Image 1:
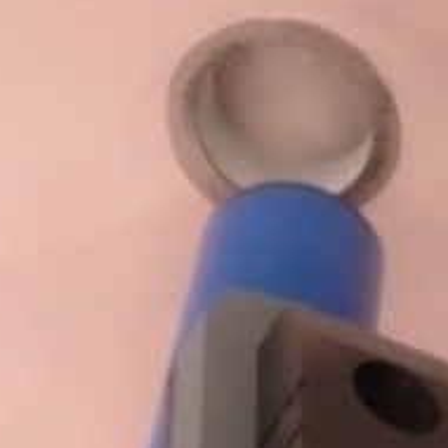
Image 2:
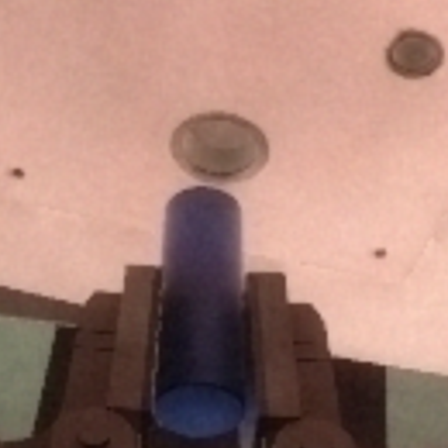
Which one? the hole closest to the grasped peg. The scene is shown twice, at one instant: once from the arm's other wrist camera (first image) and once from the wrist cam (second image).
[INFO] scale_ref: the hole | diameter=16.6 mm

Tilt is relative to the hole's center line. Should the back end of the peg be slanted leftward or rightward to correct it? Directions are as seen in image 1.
It should be slanted leftward.
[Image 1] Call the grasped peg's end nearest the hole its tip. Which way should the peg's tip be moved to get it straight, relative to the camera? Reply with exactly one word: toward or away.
away
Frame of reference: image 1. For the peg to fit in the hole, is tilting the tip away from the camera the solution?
Yes
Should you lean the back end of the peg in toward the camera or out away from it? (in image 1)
toward
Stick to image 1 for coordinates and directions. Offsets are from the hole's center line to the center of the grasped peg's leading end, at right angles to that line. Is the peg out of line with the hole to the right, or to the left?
right
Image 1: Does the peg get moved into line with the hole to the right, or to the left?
left
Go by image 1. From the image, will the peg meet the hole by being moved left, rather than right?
Yes
